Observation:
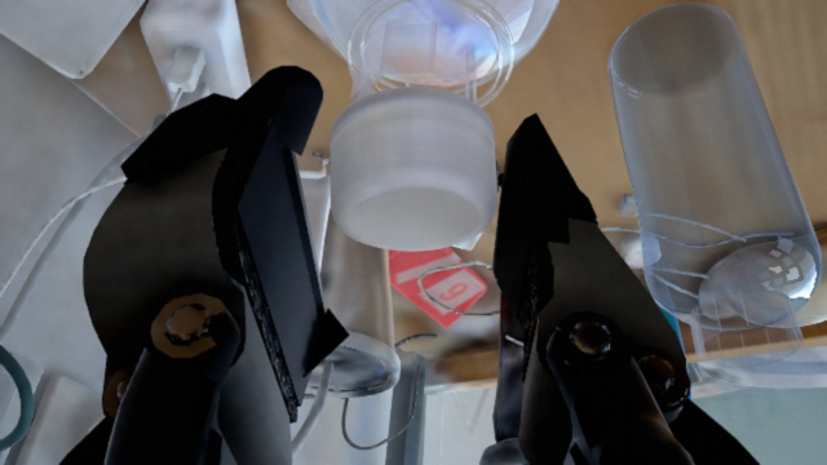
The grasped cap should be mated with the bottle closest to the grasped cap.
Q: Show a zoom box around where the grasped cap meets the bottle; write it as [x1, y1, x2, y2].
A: [280, 60, 570, 350]
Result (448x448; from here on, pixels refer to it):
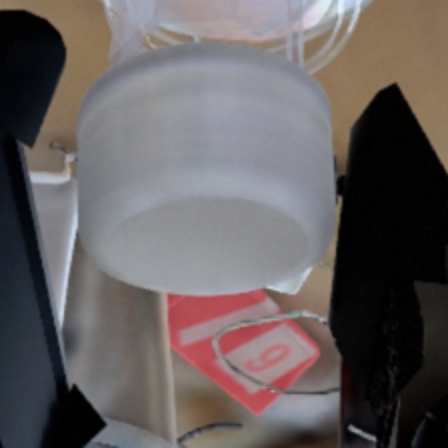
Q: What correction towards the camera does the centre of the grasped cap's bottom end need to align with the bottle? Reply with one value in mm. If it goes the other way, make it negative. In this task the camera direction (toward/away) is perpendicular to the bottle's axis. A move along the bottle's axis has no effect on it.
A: 0
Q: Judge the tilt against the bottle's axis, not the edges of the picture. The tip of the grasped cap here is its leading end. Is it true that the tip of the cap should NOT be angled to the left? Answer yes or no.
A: yes
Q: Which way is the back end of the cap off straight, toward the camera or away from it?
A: Away from the camera, by 9.5°.
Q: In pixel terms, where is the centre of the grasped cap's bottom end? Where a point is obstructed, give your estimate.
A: [204, 118]
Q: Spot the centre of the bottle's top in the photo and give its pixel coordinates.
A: [206, 84]
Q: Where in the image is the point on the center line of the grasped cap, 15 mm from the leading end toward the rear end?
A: [206, 229]
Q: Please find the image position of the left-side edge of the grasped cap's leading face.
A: [77, 117]
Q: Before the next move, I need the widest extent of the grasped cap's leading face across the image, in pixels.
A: 253 px
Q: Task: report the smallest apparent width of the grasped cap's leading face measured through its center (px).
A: 141 px
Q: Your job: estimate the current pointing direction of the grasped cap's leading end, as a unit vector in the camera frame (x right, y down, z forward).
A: [-0.02, -0.90, 0.44]
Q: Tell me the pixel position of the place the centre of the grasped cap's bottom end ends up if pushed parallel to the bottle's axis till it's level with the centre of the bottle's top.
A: [207, 84]
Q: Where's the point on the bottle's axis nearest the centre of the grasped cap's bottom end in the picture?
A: [203, 118]
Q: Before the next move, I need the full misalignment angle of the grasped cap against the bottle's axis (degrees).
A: 10.8°
